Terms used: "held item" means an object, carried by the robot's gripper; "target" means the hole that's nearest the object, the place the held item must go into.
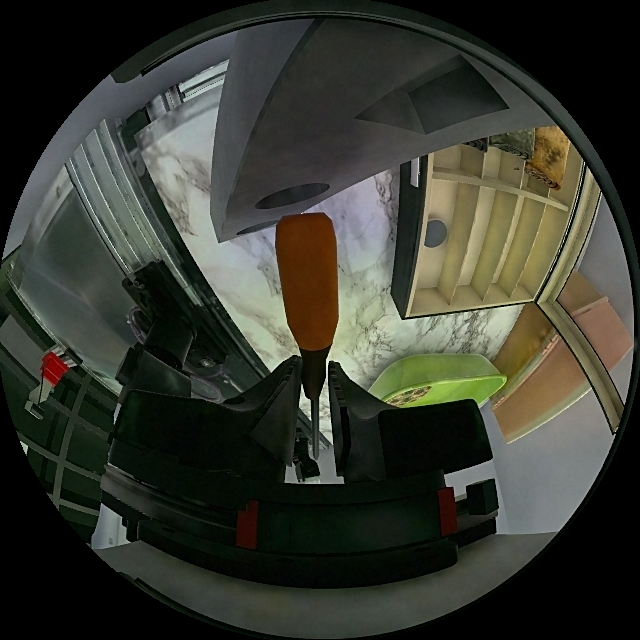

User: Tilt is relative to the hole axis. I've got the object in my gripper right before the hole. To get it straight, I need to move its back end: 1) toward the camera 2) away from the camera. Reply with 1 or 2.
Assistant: 1

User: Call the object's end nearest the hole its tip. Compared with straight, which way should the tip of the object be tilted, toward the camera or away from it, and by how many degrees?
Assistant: Away from the camera, 8°

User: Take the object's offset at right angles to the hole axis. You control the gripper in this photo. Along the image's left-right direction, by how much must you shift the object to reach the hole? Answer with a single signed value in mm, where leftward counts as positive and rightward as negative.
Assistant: +3 mm

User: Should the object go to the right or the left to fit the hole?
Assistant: It should go to the left.

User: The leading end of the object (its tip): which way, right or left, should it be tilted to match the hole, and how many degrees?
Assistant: Left, 12°

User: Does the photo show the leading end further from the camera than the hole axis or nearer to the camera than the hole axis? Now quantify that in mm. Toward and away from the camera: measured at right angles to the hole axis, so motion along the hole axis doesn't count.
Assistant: 8 mm further

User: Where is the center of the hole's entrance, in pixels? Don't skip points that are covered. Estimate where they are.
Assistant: [292, 196]

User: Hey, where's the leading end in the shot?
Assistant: [303, 212]

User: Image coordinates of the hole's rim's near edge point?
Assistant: [289, 187]

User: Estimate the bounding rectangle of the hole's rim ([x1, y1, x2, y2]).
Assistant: [254, 183, 329, 209]

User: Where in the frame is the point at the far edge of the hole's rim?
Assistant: [294, 203]

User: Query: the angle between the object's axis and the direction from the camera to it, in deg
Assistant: 90

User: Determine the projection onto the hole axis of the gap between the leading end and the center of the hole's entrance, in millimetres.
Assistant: 7

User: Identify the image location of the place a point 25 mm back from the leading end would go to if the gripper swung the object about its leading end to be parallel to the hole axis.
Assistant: [318, 266]

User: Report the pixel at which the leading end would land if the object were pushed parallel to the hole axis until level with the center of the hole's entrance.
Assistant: [299, 198]
